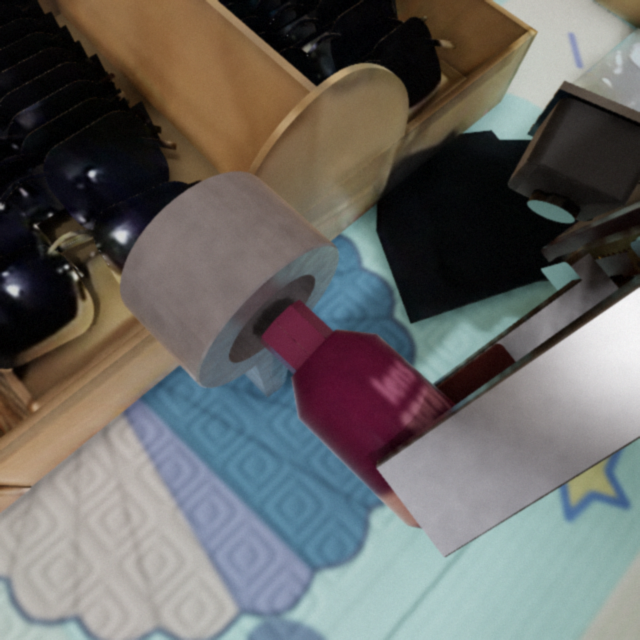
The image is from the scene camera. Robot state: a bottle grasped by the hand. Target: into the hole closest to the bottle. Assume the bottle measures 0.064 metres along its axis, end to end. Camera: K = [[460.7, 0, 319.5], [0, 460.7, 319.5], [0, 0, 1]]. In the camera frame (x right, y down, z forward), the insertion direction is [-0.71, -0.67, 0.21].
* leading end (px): [279, 321]
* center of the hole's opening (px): [273, 319]
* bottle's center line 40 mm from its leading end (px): [387, 422]
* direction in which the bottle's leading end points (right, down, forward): [-0.73, -0.68, 0.08]
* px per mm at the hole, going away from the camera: 1.0
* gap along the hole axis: 2 mm
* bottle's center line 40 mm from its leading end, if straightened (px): [387, 425]
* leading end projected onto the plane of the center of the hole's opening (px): [273, 315]
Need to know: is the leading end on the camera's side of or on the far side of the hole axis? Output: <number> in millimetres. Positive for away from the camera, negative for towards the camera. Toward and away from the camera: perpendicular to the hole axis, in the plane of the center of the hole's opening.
-3
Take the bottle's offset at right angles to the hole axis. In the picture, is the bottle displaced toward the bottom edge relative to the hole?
No
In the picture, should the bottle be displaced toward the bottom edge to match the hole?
Yes
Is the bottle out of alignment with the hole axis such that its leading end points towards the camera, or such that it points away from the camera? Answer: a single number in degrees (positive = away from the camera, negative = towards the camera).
-8
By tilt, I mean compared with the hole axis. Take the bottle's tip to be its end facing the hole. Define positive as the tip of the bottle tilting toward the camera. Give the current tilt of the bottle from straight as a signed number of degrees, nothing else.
8
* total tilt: 8°
